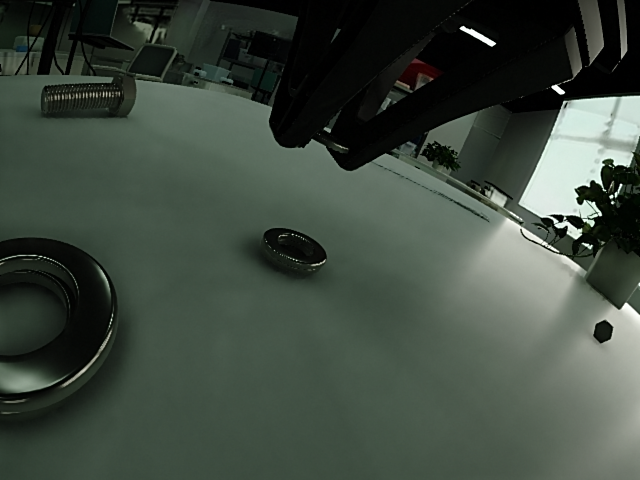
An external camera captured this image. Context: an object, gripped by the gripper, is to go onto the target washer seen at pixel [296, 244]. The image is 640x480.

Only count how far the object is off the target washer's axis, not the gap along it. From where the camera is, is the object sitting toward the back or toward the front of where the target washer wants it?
back
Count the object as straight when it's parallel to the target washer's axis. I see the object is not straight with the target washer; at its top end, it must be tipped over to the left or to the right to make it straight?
It must be tipped to the left.
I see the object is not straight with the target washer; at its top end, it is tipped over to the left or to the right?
It is tipped to the right.
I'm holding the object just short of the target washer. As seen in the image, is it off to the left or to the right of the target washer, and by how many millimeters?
To the left, 6 mm
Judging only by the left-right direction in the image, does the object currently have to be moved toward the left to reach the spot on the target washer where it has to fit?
No
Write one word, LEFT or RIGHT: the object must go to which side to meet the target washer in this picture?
RIGHT
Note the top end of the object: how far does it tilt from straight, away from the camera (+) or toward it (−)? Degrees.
-2.2°
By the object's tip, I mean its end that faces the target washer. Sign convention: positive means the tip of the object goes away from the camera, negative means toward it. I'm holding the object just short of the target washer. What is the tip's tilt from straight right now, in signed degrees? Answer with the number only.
2.2
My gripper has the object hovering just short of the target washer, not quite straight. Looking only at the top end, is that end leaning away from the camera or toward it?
Toward the camera.
